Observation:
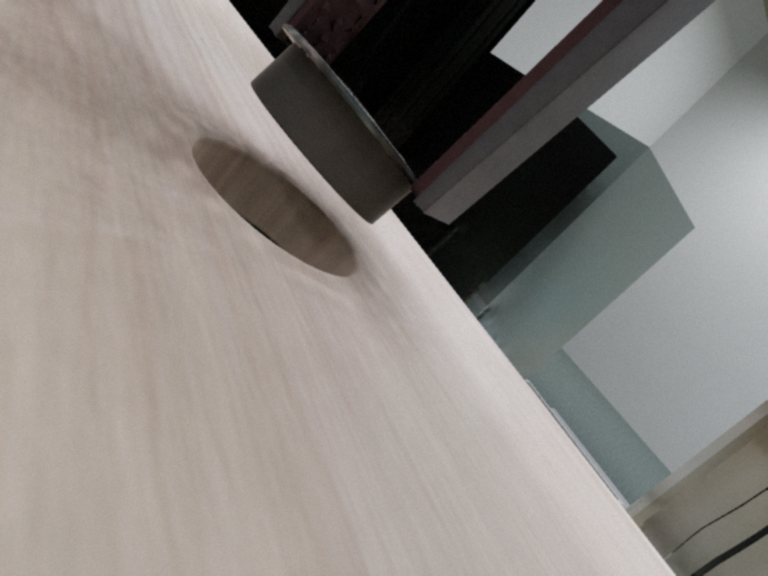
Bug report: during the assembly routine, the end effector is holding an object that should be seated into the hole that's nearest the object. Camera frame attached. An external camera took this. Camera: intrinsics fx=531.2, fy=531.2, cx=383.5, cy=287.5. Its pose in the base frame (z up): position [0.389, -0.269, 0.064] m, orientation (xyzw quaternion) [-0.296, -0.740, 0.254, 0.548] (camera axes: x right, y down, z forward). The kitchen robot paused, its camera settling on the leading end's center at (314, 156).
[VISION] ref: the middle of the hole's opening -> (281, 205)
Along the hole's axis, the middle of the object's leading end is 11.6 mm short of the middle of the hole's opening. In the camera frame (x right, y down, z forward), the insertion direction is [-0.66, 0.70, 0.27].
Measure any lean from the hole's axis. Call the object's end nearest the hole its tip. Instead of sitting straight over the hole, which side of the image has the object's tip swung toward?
Left

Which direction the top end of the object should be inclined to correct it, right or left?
It should be inclined to the left.

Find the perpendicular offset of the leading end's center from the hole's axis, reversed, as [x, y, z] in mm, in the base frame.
[9.5, 4.5, 0.0]

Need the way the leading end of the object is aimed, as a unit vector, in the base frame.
[0.14, -0.12, -0.98]

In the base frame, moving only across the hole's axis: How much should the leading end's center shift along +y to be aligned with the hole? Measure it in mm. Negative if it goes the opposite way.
4

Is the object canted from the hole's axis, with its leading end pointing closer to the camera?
Yes

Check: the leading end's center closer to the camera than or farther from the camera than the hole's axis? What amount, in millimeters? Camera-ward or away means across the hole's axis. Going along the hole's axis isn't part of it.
Farther, 10 mm

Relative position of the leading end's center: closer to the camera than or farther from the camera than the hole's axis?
Farther

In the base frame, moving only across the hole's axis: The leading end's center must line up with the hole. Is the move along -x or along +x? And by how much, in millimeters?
+x, 9 mm

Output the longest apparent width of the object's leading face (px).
187 px

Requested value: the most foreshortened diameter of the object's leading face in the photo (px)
14 px

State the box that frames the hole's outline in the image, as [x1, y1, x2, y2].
[193, 138, 356, 275]

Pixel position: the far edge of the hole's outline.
(296, 187)

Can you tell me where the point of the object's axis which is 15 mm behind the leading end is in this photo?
(362, 113)

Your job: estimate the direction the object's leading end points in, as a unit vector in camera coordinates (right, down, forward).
[-0.77, 0.63, 0.13]

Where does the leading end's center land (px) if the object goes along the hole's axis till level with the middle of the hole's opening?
(284, 192)

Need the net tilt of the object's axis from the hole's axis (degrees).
11°
